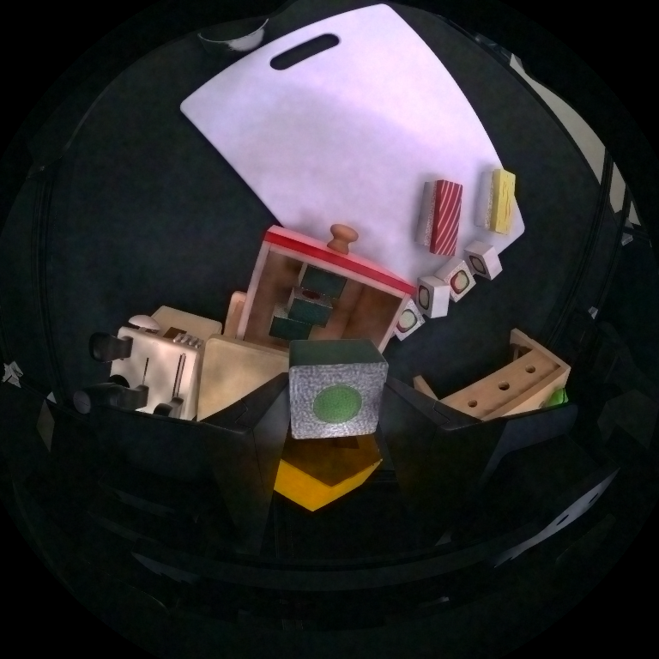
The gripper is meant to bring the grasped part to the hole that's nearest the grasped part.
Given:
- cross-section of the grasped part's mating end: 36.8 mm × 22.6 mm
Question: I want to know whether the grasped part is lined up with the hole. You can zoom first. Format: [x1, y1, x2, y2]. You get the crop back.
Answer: [240, 330, 430, 520]
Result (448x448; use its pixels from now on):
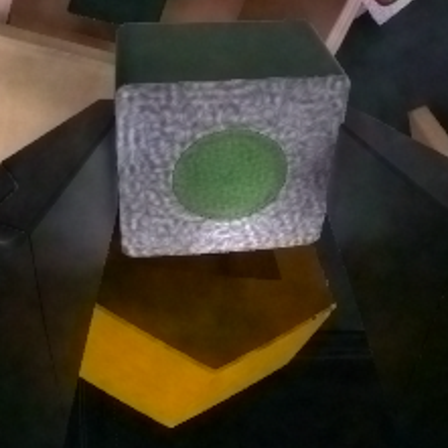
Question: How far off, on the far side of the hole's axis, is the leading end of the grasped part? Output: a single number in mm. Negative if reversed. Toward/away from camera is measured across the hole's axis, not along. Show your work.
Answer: Leading end at [215, 214], hole at [190, 228]
Gap along the axis ≈ 15.9 mm
Pushed straight in, it lands at [187, 264]
Its miss has a component of 33.0 px to the near side
Scale that way ≈ 3.09 px/mm
Offset = 33.0 / 3.09 = 10.7 mm
Answer: -10.7
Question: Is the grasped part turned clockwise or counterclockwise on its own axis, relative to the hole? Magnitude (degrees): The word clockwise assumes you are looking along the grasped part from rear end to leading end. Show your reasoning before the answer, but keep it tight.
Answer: Across its leading end, its midline runs from [122, 219] to [303, 207]
Matched to the hole, that would run from [122, 220] to [302, 206]
So it's rolled about 2° clockwise
Answer: Clockwise, 2 degrees
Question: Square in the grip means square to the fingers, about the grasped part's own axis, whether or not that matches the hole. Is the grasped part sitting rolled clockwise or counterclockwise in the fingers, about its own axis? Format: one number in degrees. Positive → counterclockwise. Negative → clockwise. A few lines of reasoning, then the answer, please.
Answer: Across its leading end, its midline runs from [122, 219] to [303, 207]
Square in the fingers, that would run from [123, 213] to [305, 213]
So it's rolled about 6° counterclockwise
Answer: 6
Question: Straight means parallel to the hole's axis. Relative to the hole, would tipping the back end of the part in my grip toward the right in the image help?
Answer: Yes
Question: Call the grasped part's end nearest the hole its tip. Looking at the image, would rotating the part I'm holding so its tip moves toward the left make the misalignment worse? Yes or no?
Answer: No
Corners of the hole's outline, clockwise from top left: [102, 173], [258, 201], [282, 281], [104, 259]
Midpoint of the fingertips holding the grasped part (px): [210, 129]
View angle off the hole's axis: 48 degrees
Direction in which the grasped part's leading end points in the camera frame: [-0.03, 0.93, 0.37]
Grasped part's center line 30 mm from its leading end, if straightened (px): [278, 95]
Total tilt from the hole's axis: 19 degrees
